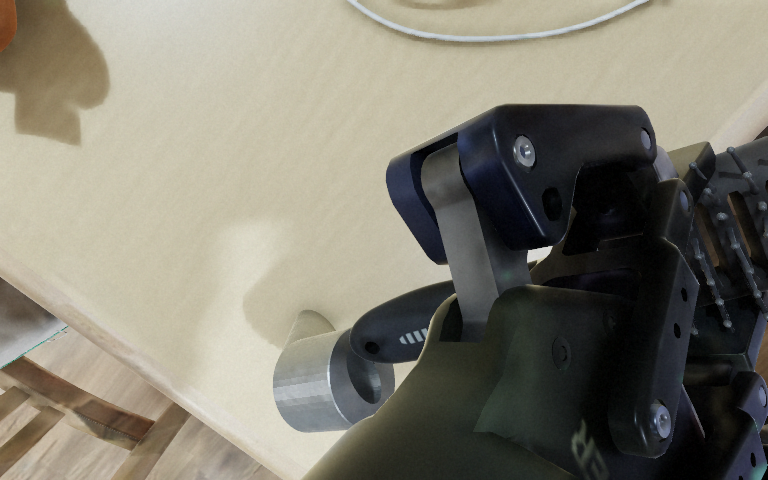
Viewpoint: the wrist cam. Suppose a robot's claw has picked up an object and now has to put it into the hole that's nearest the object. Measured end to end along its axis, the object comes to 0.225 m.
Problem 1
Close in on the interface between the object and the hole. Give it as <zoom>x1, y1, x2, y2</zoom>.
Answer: <zoom>250, 210, 480, 440</zoom>
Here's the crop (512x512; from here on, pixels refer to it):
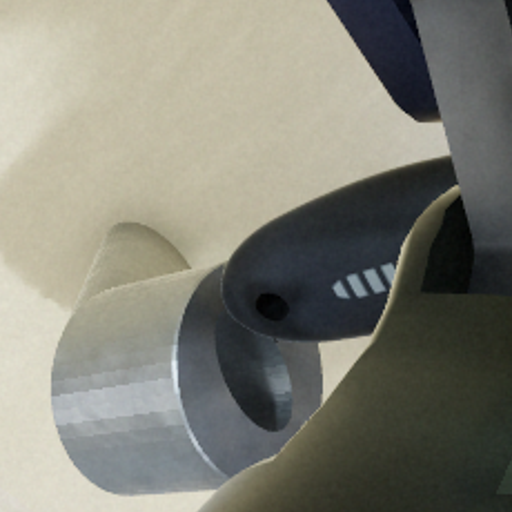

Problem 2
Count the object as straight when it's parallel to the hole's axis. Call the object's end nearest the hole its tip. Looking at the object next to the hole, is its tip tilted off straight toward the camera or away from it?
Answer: Its tip is tilted off toward the camera.

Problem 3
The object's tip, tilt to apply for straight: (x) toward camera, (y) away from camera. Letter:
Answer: y

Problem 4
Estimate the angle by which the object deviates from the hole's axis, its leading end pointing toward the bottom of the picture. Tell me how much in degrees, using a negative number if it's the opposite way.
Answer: 5

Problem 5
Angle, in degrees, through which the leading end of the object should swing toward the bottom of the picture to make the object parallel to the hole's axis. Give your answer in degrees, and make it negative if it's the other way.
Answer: -5

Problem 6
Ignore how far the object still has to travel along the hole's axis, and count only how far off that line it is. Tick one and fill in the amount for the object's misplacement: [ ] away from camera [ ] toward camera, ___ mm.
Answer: Toward camera, 7.9 mm
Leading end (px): [227, 303]
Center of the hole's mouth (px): [254, 368]
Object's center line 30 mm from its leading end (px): [353, 263]
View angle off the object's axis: 56°
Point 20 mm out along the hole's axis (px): [331, 356]
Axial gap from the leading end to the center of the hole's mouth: 2.6 mm
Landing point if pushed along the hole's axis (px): [218, 305]
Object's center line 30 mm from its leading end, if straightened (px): [345, 279]
